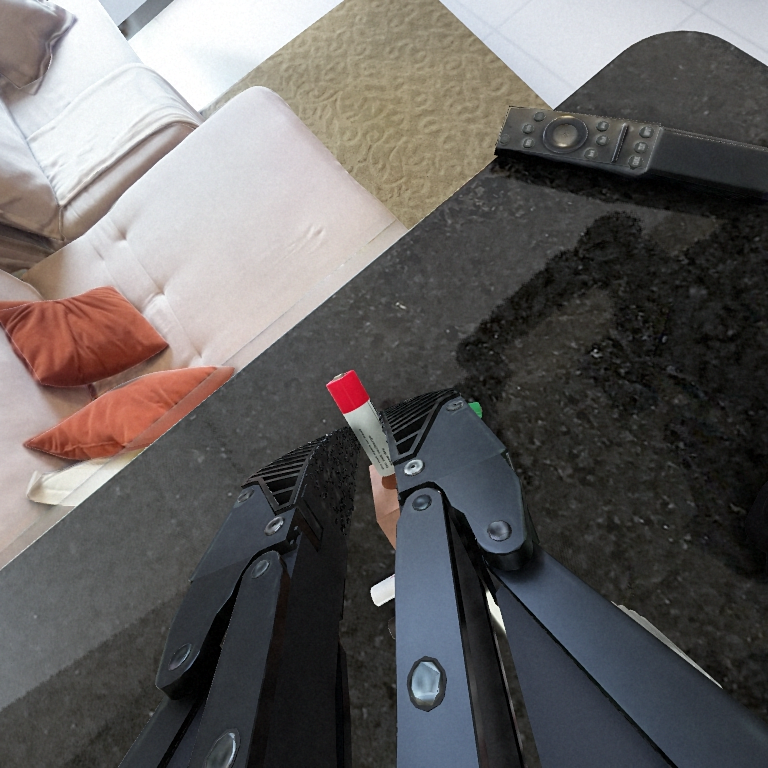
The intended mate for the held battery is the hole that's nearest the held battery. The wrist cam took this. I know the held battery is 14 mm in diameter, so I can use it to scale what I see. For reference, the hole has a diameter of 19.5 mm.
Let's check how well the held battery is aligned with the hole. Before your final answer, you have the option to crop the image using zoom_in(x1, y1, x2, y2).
zoom_in(330, 340, 500, 510)
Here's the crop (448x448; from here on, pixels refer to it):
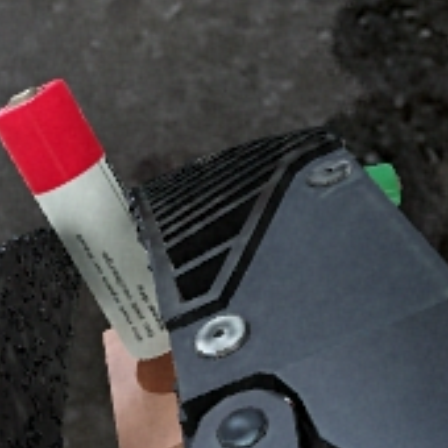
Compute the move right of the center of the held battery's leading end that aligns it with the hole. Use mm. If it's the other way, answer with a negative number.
2
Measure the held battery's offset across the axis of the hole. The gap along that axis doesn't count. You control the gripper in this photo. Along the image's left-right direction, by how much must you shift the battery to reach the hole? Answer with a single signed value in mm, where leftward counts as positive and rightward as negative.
-2 mm
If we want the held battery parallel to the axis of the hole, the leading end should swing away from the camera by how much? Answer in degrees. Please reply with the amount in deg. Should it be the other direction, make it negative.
6
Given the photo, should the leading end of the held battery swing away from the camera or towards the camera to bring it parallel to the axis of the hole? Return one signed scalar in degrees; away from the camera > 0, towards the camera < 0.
6
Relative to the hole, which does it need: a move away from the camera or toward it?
toward
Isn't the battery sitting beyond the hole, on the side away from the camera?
Yes
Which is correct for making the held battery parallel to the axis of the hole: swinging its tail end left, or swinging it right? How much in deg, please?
0°
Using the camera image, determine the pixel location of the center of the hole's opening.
x=184, y=352
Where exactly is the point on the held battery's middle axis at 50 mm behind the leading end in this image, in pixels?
x=22, y=94
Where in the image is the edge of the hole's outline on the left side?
x=137, y=381
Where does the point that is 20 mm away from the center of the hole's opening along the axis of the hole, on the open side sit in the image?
x=133, y=264
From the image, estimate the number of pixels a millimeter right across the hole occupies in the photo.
5.6
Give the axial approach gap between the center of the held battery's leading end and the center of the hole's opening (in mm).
4 mm
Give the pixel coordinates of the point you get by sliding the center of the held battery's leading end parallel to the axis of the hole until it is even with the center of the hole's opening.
x=174, y=352
